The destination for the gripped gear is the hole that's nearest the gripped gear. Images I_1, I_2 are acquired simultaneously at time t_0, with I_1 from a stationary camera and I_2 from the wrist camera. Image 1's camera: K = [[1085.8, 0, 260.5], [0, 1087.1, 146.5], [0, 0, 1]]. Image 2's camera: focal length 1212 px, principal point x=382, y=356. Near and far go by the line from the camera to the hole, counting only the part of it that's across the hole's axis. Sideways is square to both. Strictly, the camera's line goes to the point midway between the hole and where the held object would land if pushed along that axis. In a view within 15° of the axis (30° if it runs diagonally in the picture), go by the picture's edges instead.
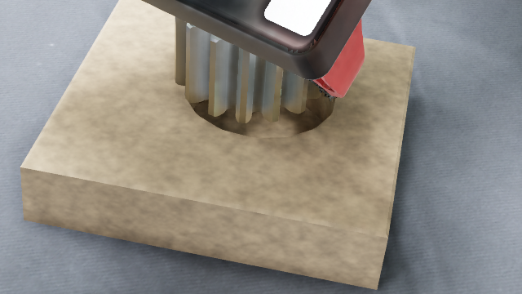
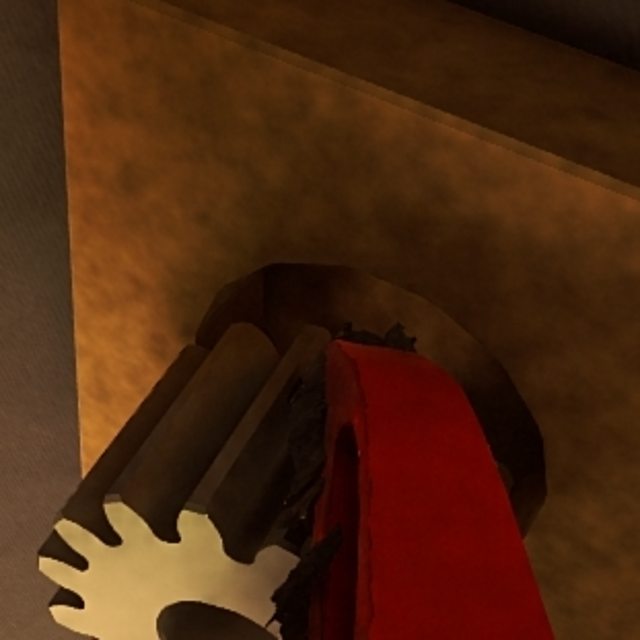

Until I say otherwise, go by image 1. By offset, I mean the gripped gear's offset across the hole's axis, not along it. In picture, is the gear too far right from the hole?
No
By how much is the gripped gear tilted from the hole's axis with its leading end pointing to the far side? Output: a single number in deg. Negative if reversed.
4.3
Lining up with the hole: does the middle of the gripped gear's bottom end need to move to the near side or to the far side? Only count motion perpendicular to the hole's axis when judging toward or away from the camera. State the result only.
near side
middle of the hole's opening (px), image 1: x=260, y=91
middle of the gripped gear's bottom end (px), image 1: x=249, y=75
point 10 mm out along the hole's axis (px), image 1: x=263, y=61
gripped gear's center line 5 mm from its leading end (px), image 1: x=250, y=60
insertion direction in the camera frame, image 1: [-0.09, 0.78, 0.62]
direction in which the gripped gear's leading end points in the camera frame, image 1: [-0.06, 0.74, 0.67]
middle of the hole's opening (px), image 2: x=361, y=427
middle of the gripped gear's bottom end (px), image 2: x=334, y=471
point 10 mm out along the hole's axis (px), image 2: x=319, y=488
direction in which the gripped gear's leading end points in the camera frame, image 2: [0.36, -0.63, 0.69]
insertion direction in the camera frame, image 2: [0.43, -0.59, 0.68]
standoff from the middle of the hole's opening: 0.0044 m
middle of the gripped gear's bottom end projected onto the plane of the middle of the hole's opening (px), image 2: x=353, y=445
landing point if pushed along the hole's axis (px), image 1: x=248, y=87
